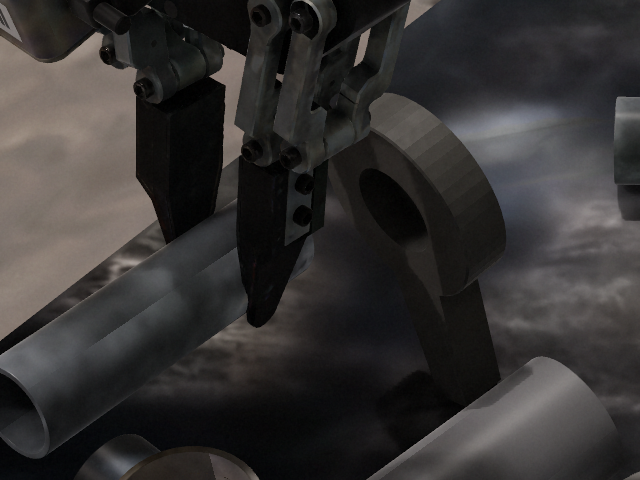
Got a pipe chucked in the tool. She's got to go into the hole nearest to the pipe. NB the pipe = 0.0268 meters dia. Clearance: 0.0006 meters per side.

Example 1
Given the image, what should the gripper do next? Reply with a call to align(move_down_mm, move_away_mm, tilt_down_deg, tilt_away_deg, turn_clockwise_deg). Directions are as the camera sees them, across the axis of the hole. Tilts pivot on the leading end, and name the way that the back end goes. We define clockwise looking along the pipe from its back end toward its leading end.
align(14.8, -4.1, 1, 14, 0)
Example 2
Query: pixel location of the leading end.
(278, 229)
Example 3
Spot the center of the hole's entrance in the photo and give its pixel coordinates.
(393, 210)
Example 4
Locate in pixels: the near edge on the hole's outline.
(410, 198)
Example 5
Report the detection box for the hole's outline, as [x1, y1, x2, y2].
[359, 168, 428, 252]
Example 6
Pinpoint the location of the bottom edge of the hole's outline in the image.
(423, 250)
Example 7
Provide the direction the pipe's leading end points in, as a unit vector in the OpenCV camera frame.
[0.66, -0.46, 0.60]
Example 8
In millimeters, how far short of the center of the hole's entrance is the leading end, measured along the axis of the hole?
29.4 mm
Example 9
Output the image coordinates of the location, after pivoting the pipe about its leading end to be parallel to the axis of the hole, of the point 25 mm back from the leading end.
(208, 280)
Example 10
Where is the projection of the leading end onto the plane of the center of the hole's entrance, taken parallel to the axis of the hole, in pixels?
(356, 171)
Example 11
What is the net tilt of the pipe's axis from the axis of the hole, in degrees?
14.2
